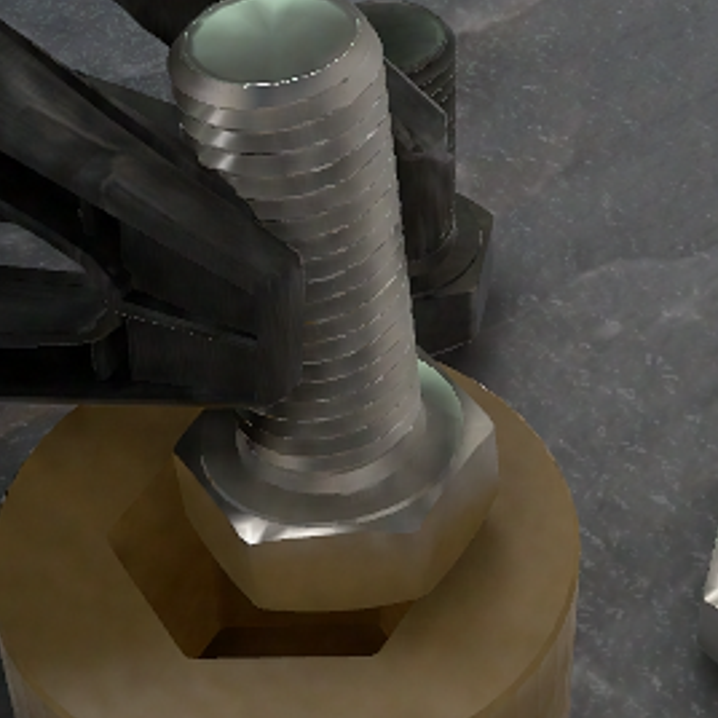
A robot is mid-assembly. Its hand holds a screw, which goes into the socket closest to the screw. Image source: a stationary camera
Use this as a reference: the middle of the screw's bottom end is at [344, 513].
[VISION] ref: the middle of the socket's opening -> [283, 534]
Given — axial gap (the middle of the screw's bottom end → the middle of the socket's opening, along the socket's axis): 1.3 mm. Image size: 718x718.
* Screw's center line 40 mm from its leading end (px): [287, 138]
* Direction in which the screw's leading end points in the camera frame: [0.09, 0.75, 0.66]
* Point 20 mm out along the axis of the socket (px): [271, 372]
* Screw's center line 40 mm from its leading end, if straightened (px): [327, 156]
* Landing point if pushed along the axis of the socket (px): [344, 523]

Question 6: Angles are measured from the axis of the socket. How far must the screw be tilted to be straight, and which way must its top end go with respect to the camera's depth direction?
4 degrees, top end toward the camera

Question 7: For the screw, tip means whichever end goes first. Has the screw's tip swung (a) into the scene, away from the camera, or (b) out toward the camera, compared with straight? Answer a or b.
b

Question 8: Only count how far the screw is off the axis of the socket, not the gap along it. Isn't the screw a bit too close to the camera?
No

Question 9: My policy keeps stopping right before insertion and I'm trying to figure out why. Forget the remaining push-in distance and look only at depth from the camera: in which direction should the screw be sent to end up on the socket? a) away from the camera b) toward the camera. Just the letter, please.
b

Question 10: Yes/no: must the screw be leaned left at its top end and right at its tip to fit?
no
